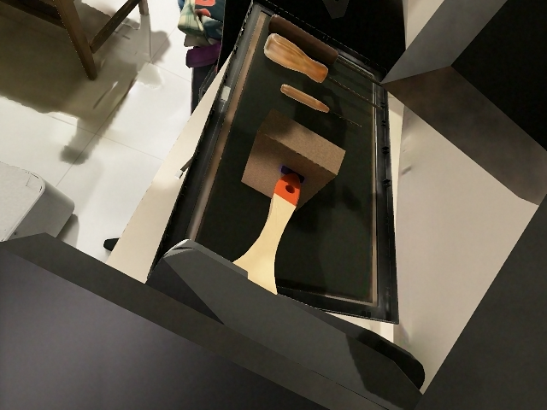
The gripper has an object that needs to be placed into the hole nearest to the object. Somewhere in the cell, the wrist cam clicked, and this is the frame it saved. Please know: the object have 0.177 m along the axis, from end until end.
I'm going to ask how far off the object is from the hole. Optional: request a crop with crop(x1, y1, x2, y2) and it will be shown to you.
crop(200, 120, 320, 240)
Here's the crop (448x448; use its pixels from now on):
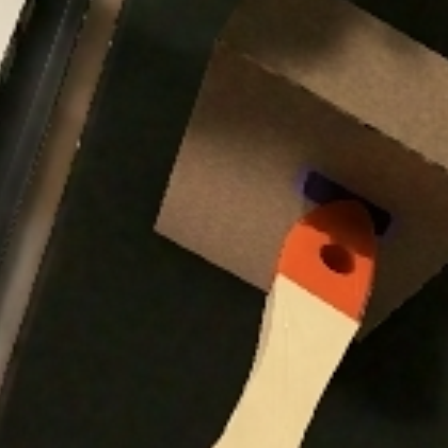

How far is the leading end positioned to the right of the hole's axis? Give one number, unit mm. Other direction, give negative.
3

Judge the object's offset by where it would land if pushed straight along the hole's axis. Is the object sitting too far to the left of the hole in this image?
No

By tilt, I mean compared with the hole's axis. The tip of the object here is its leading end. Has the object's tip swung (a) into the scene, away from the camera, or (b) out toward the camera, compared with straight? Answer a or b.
a

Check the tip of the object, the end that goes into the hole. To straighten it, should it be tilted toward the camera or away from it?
Toward the camera
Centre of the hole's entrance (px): (346, 205)
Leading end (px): (355, 211)
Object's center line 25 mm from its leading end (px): (322, 277)
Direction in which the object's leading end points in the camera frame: [0.36, -0.69, 0.63]
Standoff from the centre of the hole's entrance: 1 mm
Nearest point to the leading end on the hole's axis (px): (345, 207)
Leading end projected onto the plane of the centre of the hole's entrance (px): (356, 208)
